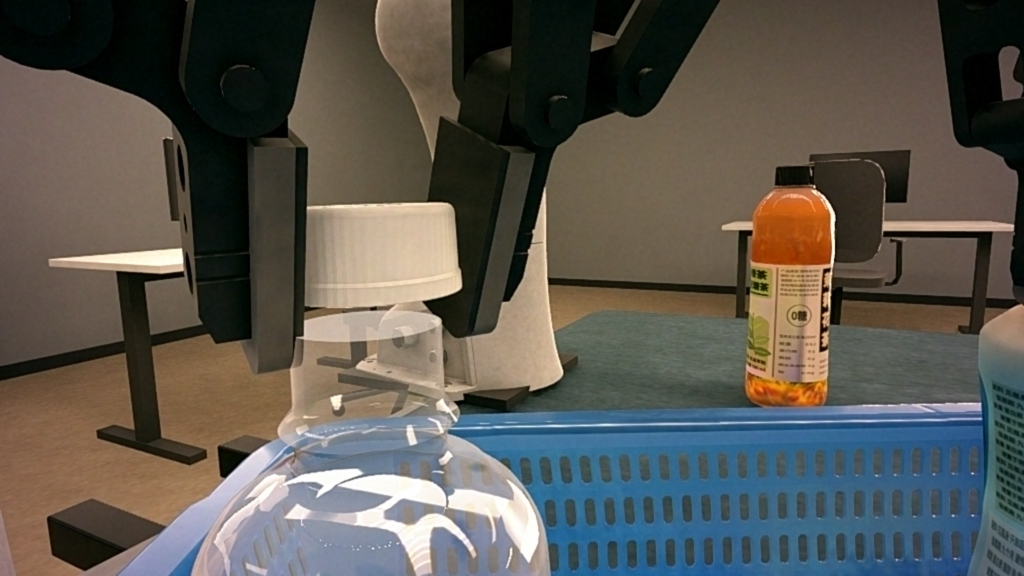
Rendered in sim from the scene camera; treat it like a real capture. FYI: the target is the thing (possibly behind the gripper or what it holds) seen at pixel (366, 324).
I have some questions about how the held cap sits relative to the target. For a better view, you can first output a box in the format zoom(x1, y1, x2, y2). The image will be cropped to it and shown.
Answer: zoom(200, 120, 530, 450)
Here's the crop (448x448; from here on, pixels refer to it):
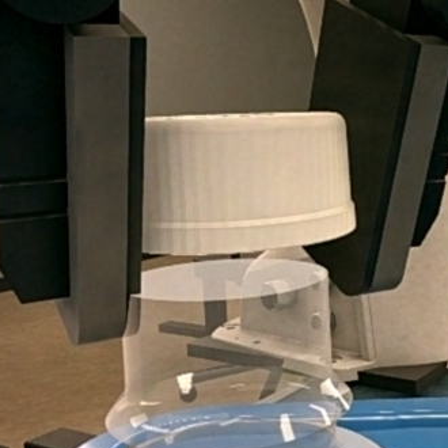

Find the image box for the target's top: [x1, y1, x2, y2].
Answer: [119, 258, 327, 300]

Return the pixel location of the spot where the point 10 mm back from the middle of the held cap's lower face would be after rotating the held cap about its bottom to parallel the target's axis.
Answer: (234, 155)

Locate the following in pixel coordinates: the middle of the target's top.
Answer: (226, 277)

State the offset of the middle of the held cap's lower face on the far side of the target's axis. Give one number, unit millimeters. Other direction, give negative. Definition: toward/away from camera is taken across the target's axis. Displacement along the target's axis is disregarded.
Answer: 6

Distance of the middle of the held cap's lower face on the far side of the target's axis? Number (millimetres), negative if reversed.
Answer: 6

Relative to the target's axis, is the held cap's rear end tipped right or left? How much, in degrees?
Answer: 1° left

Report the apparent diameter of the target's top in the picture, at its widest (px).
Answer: 208

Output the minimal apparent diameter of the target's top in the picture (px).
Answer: 40

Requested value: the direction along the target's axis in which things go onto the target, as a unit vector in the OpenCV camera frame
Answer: [0.02, 0.99, 0.14]

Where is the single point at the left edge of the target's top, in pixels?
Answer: (117, 284)

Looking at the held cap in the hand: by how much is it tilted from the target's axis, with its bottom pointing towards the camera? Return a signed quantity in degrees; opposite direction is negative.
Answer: -1

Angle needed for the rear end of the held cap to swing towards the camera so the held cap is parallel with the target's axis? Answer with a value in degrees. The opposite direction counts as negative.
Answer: -1

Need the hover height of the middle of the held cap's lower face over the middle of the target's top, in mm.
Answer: 5

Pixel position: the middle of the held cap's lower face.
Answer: (238, 232)

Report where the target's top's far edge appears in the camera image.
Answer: (226, 259)

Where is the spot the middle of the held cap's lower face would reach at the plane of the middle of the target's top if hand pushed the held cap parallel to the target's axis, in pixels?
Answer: (239, 266)

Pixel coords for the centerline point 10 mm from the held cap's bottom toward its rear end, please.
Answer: (233, 155)
